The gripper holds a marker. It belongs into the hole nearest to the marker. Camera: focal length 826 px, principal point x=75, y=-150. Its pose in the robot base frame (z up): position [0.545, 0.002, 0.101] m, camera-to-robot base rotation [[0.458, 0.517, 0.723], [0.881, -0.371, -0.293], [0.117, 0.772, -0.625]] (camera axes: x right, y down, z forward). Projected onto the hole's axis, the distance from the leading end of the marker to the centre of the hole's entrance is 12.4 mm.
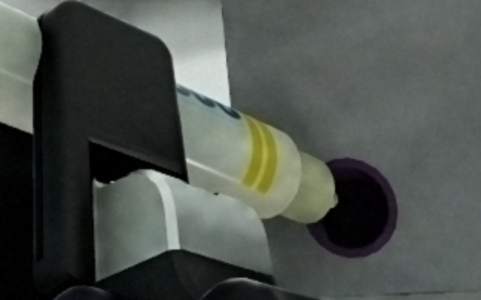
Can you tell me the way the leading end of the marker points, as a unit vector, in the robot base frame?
[0.92, 0.36, 0.14]

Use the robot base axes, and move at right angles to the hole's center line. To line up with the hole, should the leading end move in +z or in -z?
-z

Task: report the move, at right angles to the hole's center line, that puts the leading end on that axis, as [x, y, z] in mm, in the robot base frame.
[0.0, 0.3, -1.3]

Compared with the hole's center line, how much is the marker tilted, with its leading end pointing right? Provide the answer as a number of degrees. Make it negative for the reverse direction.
22

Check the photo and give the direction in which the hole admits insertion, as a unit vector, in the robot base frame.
[1.00, 0.00, 0.00]

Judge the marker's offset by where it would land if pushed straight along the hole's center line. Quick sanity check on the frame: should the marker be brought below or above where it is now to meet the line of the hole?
Above

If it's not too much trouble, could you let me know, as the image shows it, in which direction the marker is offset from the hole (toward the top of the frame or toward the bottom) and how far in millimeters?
Toward the bottom of the frame, 1.4 mm

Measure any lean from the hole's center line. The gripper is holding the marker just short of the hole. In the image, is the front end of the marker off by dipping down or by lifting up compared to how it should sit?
down

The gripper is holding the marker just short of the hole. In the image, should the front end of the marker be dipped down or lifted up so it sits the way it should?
up

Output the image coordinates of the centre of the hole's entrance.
x=348, y=206

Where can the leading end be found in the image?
x=334, y=200

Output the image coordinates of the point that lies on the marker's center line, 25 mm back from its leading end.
x=244, y=163

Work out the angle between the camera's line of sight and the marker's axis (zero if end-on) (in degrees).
37

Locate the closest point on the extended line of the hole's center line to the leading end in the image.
x=333, y=192

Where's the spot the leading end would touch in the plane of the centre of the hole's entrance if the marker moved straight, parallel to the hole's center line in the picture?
x=348, y=213

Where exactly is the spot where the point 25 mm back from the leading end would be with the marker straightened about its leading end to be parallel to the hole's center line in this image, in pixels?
x=298, y=168
